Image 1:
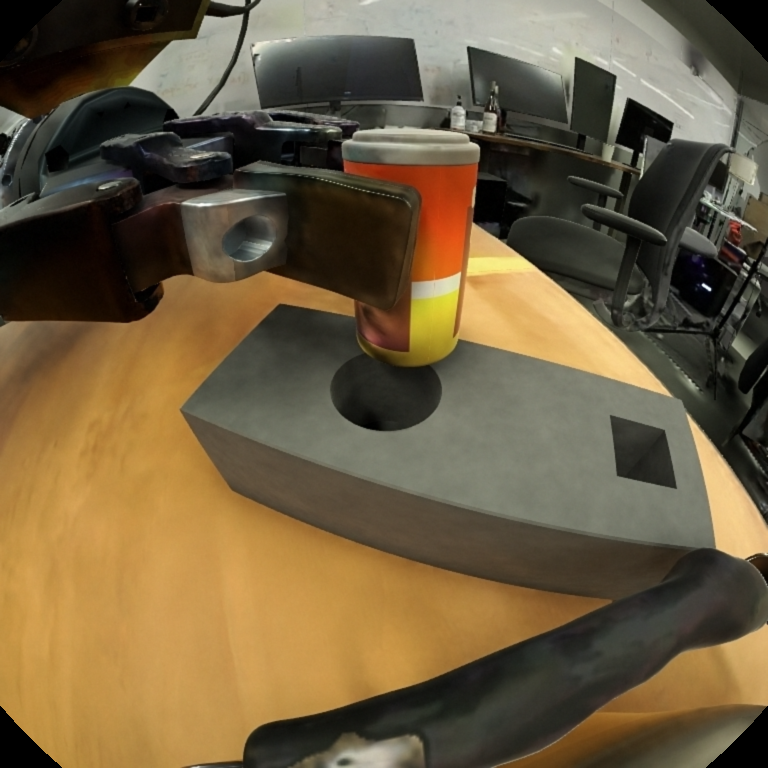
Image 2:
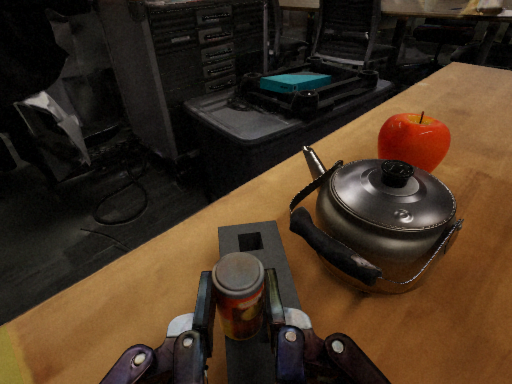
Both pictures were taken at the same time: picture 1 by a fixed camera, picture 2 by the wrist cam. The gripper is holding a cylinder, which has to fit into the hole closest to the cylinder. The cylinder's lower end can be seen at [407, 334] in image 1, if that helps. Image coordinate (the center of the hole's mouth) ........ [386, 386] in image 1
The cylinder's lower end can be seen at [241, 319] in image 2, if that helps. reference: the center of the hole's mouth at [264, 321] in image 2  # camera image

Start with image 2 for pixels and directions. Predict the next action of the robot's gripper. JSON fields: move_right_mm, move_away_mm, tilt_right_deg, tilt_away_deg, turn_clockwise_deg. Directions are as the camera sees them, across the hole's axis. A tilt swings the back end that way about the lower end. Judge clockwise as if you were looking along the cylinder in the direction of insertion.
{"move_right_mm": 14.7, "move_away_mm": 0.6, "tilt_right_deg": -1, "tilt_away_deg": 1, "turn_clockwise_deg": 0}
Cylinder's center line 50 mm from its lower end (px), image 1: [410, 135]
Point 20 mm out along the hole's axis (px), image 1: [387, 317]
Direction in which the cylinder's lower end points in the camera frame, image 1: [0.02, 0.71, 0.71]
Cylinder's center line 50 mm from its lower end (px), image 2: [238, 270]
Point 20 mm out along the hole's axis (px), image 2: [264, 304]
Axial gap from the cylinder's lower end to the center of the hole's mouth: 5 mm
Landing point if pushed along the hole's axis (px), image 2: [241, 323]
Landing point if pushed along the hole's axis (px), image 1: [406, 350]

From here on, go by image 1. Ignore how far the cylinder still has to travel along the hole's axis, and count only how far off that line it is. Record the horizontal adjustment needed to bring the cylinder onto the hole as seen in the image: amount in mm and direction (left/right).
5 mm left
